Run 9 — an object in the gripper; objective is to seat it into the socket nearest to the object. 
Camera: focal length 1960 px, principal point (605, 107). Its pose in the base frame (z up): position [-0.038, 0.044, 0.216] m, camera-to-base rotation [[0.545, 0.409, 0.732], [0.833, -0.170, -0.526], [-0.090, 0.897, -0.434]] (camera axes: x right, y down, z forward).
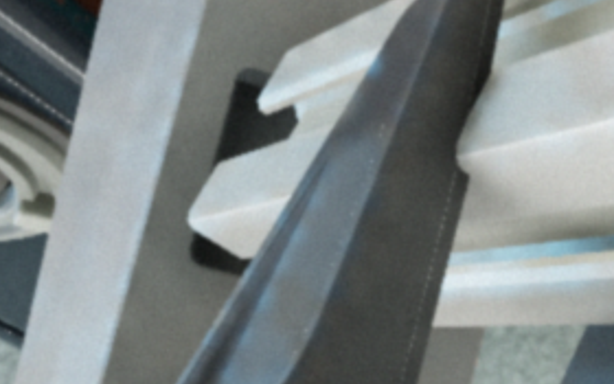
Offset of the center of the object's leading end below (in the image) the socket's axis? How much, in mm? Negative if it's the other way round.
0.2

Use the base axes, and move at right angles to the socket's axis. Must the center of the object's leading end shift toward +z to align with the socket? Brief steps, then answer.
Move toward the bottom of the picture ≈ -0.2 mm, along [0.51, 0.01, 0.86]
Move further from the camera ≈ 5.4 mm, along [0.72, 0.54, -0.43]
z: -0.2 × 0.86 + 5.4 × -0.43 = -2.5 mm
So: no

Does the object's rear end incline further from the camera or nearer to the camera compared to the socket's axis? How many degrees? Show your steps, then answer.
If it were straight, the object would be seen about 17° from end-on
It's seen about 17° from end-on
Its rear end leans 17 - 17 = 0°
So: 0°

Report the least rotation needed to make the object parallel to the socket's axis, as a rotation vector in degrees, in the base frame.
[0, 0, 0]

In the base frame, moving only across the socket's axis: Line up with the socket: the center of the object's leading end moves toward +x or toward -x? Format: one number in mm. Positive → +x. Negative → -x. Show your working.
Move toward the bottom of the picture ≈ -0.2 mm, along [0.51, 0.01, 0.86]
Move further from the camera ≈ 5.4 mm, along [0.72, 0.54, -0.43]
x: -0.2 × 0.51 + 5.4 × 0.72 = 3.8 mm
So: 3.8

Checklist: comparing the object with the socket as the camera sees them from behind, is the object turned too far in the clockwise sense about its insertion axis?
Yes

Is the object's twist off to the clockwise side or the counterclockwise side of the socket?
clockwise

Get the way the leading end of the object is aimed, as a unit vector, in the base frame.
[0.48, -0.84, -0.26]

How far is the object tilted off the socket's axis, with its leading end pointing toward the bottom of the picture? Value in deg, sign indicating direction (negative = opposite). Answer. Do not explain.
0

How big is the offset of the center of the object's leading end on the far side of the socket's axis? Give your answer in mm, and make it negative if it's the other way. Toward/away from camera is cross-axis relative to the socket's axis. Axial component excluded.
-5.4

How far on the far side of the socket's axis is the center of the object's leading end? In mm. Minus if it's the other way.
-5.4
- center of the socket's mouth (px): (310, 189)
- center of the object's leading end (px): (327, 187)
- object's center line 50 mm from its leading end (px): (514, 142)
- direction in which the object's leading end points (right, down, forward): [-0.42, 0.11, 0.90]
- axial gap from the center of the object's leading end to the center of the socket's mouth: 24.4 mm
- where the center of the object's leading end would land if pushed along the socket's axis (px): (264, 200)
